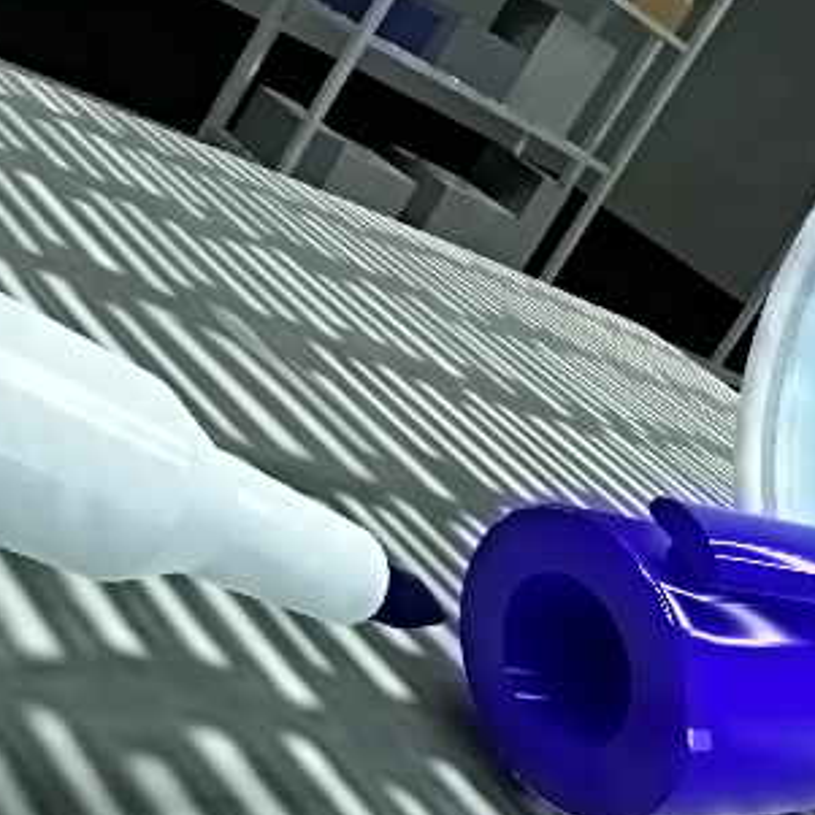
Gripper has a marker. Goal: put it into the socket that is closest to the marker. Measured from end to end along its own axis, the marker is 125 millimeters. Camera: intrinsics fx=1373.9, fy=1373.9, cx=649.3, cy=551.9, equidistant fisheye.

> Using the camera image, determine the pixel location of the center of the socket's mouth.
[566, 660]

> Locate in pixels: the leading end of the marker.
[442, 616]

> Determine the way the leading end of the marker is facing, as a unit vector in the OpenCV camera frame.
[0.48, 0.29, 0.83]

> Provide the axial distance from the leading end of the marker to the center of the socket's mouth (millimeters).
13 mm

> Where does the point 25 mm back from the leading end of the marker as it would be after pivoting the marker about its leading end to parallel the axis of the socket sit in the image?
[3, 565]

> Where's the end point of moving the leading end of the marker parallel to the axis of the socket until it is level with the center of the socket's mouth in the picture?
[605, 634]

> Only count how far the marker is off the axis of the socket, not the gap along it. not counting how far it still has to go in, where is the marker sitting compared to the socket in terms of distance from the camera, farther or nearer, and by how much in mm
nearer, 3 mm

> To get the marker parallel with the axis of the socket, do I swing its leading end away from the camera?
No

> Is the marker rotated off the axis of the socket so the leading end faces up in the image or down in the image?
Down

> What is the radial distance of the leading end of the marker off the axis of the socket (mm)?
3 mm
